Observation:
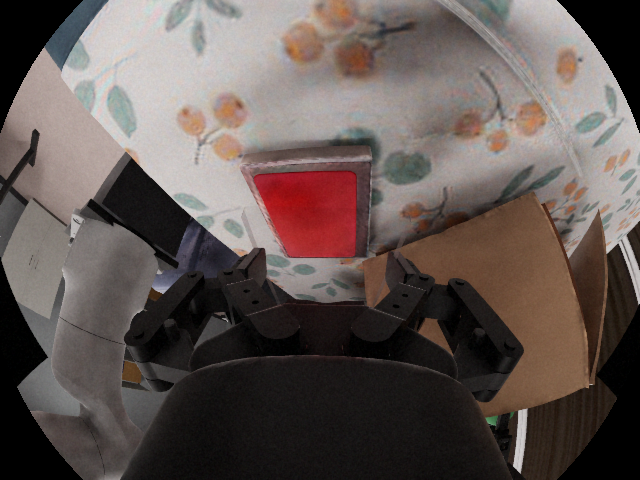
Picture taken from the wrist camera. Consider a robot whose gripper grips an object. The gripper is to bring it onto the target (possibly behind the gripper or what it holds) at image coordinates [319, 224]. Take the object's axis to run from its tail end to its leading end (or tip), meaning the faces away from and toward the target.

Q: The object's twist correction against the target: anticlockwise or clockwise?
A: The twist correction is anticlockwise.
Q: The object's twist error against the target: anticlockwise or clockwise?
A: The twist error is clockwise.
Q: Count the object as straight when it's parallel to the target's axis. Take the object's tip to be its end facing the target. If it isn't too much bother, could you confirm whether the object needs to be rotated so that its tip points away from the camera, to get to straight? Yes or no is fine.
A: No
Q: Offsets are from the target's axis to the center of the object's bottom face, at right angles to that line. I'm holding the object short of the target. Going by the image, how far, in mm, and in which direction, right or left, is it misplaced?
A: 7.7 mm, right
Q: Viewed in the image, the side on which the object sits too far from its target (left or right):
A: Right
